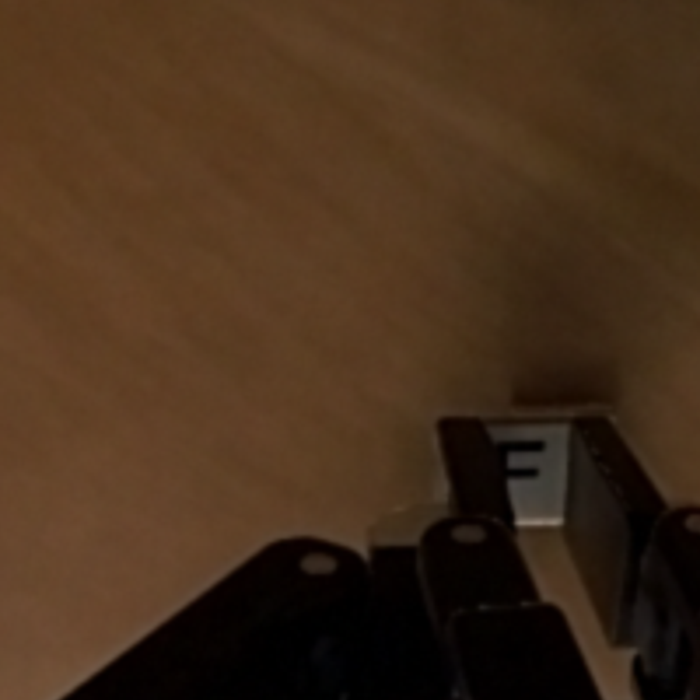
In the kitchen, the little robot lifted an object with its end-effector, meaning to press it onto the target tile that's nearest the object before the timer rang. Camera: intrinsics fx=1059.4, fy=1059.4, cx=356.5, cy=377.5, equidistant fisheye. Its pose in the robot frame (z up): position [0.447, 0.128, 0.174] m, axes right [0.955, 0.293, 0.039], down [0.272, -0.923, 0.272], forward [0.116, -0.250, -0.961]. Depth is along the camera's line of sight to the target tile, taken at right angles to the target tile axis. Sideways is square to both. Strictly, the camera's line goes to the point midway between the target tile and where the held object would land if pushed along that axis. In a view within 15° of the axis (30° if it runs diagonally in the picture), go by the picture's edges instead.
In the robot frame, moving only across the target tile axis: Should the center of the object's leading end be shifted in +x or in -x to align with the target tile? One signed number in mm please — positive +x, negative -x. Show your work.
Move right ≈ 7.2 mm, along [0.67, 0.75, 0.00]
Move away from the camera ≈ 7.1 mm, along [0.75, -0.67, 0.00]
x: 7.2 × 0.67 + 7.1 × 0.75 = 10.1 mm
Answer: 10.1
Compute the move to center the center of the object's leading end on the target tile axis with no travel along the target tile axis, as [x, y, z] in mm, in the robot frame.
[10.1, 0.7, 0.0]
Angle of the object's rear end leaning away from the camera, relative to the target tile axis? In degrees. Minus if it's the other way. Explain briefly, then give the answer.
Leading end at (516, 464)
10 mm back along its center line: (527, 487)
If it were straight, that would be at (527, 487)
The difference has a component of 0.3 px away from the camera
At about 5.77 px/mm, that's 0.3 / 5.77 = 0.1 mm
Its rear end leans asin(0.1 / 10) = 1° that way, so its leading end points towards the camera
Answer: 1
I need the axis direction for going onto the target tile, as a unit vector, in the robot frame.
[0.00, 0.00, -1.00]
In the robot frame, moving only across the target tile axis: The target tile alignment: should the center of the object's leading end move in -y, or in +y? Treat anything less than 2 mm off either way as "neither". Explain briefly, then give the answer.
Move right ≈ 7.2 mm, along [0.67, 0.75, 0.00]
Move away from the camera ≈ 7.1 mm, along [0.75, -0.67, 0.00]
y: 7.2 × 0.75 + 7.1 × -0.67 = 0.6 mm
Answer: neither
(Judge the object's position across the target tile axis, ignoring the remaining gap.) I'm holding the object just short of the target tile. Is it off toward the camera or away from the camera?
It's off toward the camera.
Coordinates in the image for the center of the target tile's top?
(563, 462)
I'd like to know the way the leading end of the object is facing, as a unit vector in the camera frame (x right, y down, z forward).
[-0.04, -0.28, 0.96]
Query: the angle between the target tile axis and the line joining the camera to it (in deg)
24°
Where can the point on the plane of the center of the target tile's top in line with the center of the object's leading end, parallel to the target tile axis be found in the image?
(508, 450)
